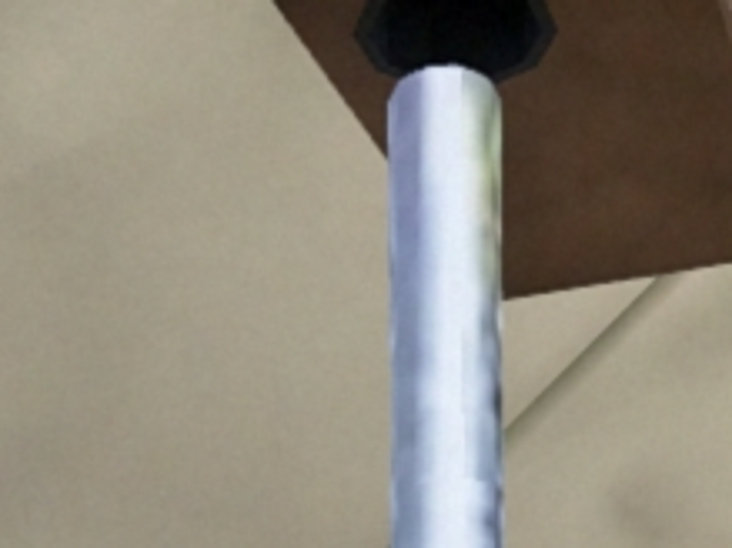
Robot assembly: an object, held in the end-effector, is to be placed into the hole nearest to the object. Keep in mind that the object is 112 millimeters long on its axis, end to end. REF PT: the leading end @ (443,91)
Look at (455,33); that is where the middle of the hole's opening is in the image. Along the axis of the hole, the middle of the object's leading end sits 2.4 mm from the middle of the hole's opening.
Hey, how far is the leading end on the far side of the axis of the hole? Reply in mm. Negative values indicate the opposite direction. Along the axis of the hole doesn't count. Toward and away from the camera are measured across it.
+1.5
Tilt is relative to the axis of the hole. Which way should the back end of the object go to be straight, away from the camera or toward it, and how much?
Toward the camera, 2 degrees.
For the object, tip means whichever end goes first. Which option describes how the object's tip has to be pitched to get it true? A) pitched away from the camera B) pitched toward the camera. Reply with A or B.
A
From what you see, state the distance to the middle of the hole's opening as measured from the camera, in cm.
10.8 cm
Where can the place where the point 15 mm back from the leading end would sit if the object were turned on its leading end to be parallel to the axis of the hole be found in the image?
(444,354)
